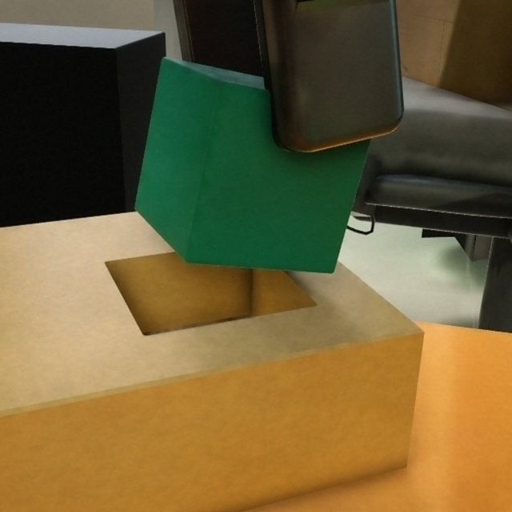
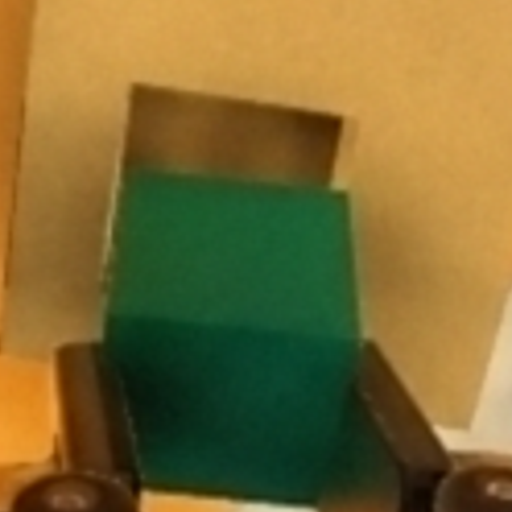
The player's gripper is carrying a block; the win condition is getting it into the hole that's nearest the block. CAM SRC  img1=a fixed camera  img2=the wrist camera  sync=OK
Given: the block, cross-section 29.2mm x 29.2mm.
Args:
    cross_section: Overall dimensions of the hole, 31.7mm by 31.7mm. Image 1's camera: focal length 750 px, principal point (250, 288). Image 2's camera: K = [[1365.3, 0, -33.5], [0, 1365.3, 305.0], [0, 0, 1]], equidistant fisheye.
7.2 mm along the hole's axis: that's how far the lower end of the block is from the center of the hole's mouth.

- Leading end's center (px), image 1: (230, 241)
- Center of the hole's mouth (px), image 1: (205, 282)
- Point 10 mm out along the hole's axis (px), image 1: (204, 232)
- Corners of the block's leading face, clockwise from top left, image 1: (133, 210), (264, 223), (335, 275), (185, 264)
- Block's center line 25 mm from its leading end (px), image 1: (260, 107)
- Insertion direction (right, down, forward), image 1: [-0.01, 0.90, 0.44]
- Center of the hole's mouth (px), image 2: (226, 208)
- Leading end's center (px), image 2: (225, 266)
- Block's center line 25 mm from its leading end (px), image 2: (220, 394)
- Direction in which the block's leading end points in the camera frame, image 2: [0.17, -0.64, 0.75]
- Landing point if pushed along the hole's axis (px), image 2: (226, 245)
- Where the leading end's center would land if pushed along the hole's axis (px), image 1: (230, 276)
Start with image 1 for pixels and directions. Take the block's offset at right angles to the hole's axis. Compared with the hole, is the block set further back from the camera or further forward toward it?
Further back
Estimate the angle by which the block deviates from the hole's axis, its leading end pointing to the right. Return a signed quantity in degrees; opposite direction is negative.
-12
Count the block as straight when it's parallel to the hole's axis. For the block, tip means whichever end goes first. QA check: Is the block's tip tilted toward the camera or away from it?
The tip is tilted 6° toward the camera.
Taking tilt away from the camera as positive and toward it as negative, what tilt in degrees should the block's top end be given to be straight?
-6°
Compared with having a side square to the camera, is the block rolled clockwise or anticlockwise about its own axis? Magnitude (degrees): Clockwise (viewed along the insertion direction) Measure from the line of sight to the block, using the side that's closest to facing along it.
Anticlockwise, 27°
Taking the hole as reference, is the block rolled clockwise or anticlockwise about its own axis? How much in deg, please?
Anticlockwise, 3°
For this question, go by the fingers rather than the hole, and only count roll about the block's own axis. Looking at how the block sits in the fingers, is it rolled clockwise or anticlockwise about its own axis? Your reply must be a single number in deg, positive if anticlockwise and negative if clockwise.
0
